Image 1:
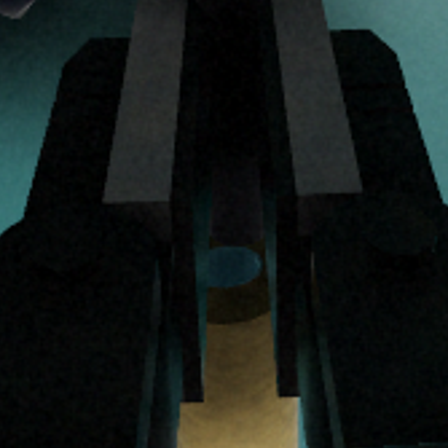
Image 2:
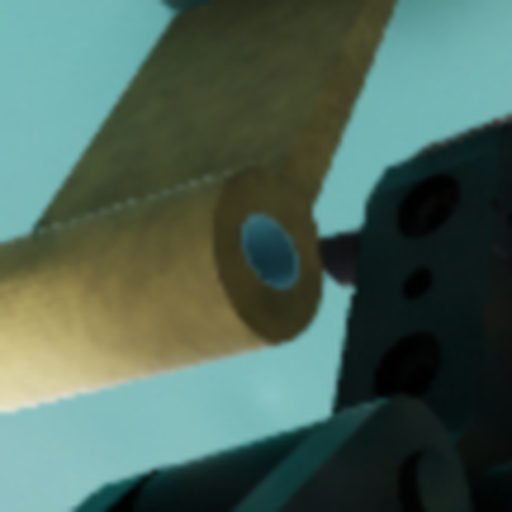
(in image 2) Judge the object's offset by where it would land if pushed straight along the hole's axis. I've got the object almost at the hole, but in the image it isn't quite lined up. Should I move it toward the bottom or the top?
top

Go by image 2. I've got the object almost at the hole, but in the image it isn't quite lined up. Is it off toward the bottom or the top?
bottom
